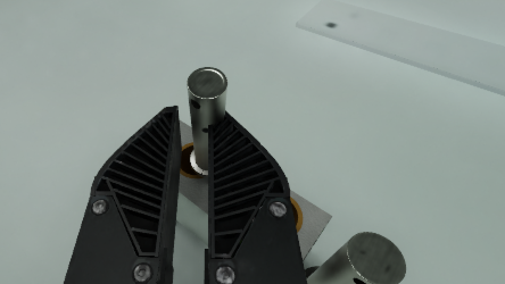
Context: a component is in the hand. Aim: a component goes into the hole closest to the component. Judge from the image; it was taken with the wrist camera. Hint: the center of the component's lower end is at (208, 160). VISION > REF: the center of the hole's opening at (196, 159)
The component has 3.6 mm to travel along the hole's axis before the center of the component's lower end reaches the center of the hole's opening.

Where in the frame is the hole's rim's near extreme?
(197, 175)
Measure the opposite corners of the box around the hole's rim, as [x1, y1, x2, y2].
[178, 144, 215, 175]
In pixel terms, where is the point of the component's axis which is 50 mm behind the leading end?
(207, 106)
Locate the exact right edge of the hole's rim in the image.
(215, 158)
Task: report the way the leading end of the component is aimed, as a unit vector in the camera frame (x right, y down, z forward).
[0.06, 0.42, 0.90]
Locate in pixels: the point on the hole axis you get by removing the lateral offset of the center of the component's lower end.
(196, 155)
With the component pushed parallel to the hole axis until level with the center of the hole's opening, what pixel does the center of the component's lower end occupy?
(208, 164)
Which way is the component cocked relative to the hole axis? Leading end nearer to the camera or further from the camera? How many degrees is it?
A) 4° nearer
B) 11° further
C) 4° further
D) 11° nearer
B
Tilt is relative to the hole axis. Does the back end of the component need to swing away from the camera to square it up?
Yes
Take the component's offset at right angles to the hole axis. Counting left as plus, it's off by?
-6 mm
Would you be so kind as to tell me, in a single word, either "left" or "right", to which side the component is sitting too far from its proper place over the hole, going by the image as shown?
right
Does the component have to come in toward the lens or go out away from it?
out
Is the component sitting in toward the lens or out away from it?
in
